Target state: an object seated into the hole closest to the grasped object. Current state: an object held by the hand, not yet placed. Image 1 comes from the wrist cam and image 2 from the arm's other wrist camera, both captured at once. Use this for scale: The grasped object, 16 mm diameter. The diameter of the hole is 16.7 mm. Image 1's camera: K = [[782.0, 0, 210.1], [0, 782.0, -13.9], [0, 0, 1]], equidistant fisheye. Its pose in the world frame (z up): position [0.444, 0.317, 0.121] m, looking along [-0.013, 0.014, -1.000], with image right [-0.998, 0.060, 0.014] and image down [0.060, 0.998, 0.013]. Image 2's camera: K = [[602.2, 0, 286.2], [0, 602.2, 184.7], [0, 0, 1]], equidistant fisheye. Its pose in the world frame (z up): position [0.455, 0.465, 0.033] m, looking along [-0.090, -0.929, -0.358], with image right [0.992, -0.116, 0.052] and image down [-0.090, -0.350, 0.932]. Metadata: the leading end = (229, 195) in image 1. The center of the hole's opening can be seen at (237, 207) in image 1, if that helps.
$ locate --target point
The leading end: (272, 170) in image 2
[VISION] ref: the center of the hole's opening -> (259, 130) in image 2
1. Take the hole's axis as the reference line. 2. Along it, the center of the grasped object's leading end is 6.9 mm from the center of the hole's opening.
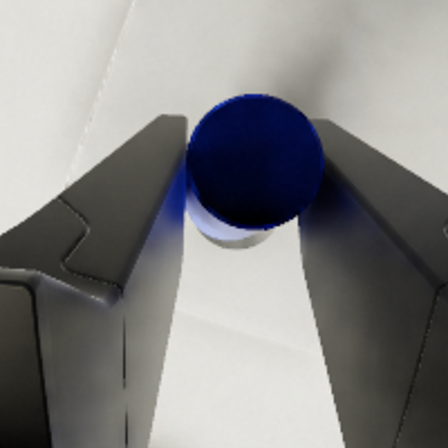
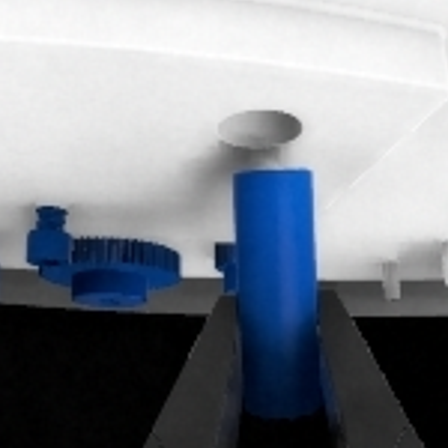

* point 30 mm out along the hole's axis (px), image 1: (247, 264)
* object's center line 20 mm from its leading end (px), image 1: (237, 184)
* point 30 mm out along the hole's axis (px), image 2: (265, 280)
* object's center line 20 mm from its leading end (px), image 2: (276, 270)
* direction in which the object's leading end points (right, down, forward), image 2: [-0.04, -1.00, 0.00]
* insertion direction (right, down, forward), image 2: [-0.05, -0.93, 0.36]
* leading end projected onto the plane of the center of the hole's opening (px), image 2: (270, 139)
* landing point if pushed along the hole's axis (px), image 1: (227, 185)

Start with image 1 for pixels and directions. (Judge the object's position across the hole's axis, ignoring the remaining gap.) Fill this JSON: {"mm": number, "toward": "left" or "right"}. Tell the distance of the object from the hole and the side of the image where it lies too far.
{"mm": 1, "toward": "left"}

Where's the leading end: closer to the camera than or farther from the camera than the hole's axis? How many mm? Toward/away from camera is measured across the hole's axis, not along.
5 mm closer

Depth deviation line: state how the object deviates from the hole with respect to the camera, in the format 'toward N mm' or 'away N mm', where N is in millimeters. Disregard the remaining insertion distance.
toward 5 mm

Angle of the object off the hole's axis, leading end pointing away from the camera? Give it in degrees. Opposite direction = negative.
20

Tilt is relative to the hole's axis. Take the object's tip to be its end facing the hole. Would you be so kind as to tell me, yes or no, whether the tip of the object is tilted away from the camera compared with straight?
Yes

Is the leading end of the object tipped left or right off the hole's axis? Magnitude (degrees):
4° left

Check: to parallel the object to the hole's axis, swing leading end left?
no

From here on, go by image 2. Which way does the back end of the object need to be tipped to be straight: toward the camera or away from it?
The back end needs to be tipped toward the camera.

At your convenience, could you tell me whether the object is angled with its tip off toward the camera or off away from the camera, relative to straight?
Toward
